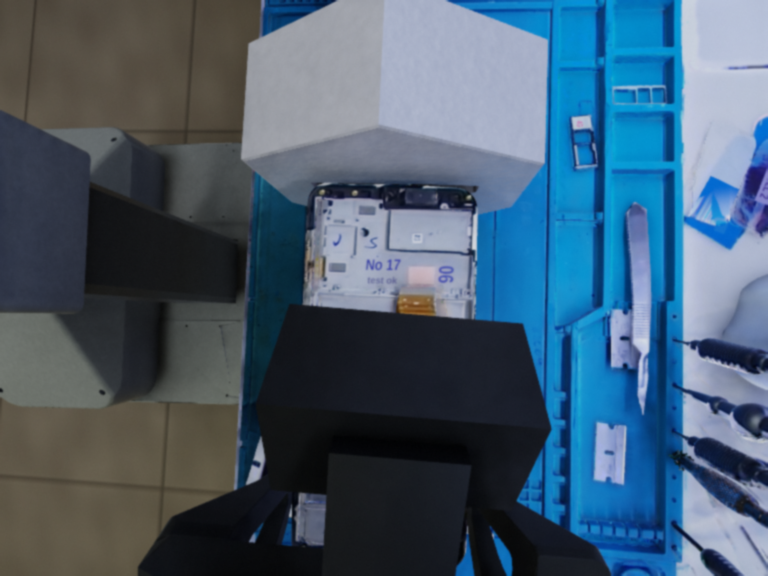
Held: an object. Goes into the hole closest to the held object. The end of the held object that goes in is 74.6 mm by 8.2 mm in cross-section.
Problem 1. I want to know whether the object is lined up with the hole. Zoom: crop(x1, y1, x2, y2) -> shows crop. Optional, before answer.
crop(220, 60, 610, 450)
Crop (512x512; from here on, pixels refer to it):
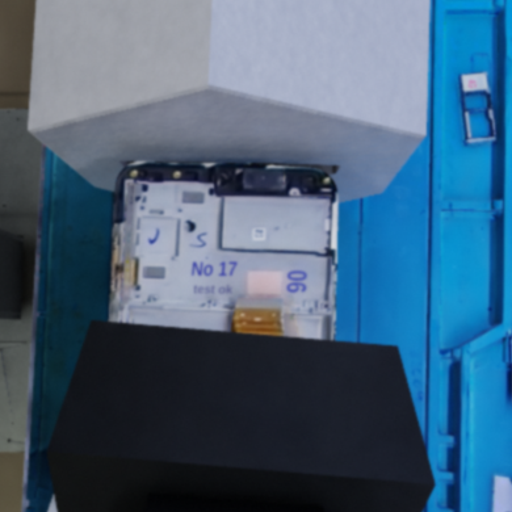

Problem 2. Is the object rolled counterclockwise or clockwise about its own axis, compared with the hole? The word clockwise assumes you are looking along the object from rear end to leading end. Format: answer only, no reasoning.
Clockwise

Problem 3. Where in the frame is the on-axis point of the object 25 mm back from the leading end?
(223, 238)

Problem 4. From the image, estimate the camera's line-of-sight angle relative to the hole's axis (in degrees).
74

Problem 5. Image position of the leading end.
(227, 164)

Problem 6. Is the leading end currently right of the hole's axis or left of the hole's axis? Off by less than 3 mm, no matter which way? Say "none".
none

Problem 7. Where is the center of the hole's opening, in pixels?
(228, 167)

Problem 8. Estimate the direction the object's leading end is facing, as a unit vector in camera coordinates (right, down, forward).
[0.04, -1.00, 0.05]

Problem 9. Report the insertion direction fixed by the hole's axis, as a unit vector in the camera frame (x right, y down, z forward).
[0.05, -1.00, 0.06]

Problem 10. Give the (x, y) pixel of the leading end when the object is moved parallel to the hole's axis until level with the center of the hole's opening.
(227, 153)

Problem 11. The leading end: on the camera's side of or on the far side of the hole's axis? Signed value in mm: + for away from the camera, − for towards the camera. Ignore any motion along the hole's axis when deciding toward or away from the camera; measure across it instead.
-16.9

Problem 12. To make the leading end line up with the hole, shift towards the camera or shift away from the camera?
Away

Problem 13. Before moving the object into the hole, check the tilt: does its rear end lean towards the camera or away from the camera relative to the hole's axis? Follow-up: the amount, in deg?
0 degrees

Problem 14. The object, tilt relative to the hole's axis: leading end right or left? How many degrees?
0 degrees

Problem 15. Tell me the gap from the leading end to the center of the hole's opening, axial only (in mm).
3.9

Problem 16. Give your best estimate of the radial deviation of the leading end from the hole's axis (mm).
16.9
